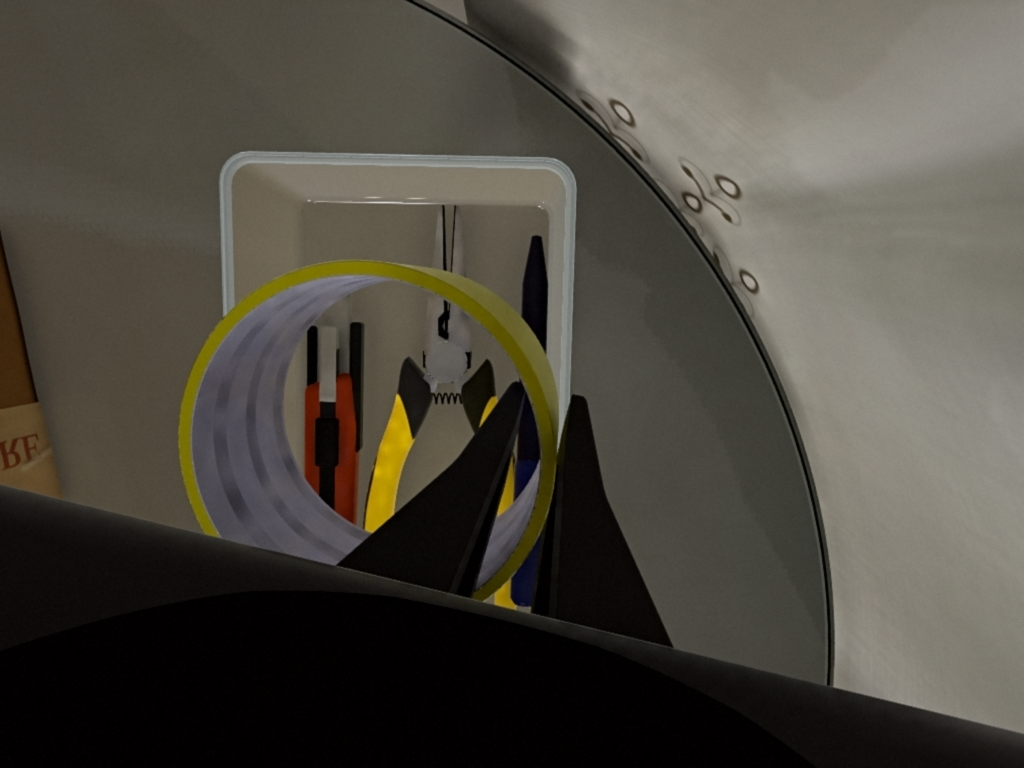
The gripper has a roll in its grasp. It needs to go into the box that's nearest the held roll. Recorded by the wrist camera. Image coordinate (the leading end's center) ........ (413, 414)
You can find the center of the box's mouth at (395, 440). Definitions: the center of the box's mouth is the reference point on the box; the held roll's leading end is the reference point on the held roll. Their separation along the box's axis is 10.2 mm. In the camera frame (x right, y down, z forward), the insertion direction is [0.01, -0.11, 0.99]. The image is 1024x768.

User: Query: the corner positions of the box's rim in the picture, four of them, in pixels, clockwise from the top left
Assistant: (224, 158), (568, 165), (552, 698), (239, 690)
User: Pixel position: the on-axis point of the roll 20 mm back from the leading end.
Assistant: (394, 430)
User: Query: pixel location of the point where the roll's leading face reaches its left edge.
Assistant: (272, 412)
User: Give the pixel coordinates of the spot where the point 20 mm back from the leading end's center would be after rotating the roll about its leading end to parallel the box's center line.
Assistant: (400, 427)
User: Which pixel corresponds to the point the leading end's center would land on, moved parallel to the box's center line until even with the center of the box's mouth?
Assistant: (418, 409)
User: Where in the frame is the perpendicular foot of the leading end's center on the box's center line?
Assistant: (389, 447)
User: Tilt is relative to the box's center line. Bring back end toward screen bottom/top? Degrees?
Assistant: Toward screen top, 2.3°
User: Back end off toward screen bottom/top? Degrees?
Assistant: Toward screen bottom, 2.3°
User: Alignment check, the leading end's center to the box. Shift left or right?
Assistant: left
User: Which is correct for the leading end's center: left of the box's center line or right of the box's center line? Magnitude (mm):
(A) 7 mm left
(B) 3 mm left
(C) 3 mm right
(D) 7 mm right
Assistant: D
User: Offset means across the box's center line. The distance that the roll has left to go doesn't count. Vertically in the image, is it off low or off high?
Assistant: High
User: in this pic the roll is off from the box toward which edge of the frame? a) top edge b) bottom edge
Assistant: a
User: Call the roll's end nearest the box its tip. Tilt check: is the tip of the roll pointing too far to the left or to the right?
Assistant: right
